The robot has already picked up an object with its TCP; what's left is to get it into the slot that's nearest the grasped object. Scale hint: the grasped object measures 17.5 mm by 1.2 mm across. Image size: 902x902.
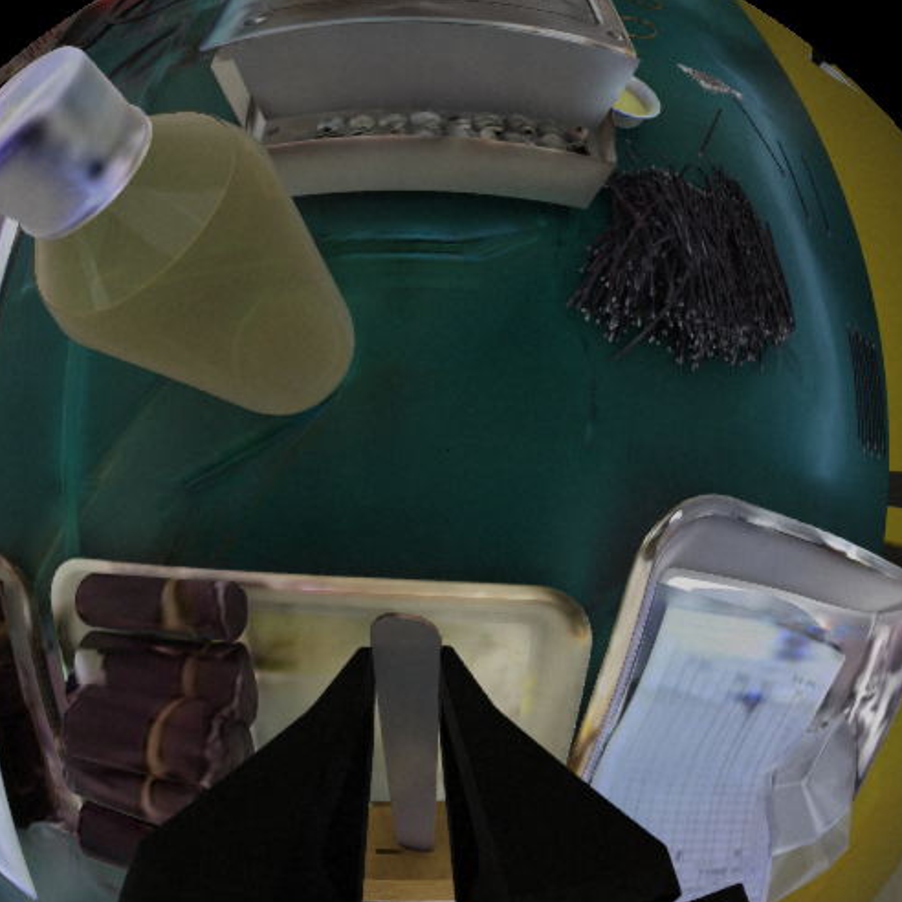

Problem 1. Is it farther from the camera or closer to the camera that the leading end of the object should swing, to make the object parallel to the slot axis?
Closer

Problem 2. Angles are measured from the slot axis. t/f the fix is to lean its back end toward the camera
false

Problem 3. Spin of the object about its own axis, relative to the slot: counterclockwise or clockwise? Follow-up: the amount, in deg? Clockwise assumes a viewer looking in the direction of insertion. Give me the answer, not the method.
12° clockwise

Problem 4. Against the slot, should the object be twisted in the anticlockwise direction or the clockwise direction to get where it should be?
anticlockwise

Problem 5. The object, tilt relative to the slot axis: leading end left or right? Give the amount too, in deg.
0°

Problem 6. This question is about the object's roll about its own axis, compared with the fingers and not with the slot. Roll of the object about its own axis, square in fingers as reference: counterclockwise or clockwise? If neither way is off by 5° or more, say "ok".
Clockwise

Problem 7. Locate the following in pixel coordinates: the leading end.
(415, 850)

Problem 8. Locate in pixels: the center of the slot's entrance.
(395, 851)

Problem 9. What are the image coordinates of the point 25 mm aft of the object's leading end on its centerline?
(414, 831)

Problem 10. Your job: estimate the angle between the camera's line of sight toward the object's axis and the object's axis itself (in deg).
20

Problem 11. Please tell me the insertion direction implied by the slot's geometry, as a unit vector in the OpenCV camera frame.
[0.01, 0.90, 0.43]

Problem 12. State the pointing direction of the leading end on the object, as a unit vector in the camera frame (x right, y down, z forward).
[0.01, 0.86, 0.52]

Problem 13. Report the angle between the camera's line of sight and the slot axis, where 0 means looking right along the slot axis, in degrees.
26

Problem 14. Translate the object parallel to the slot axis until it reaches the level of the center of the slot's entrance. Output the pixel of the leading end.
(415, 851)

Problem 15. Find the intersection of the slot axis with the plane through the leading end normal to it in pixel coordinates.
(395, 850)
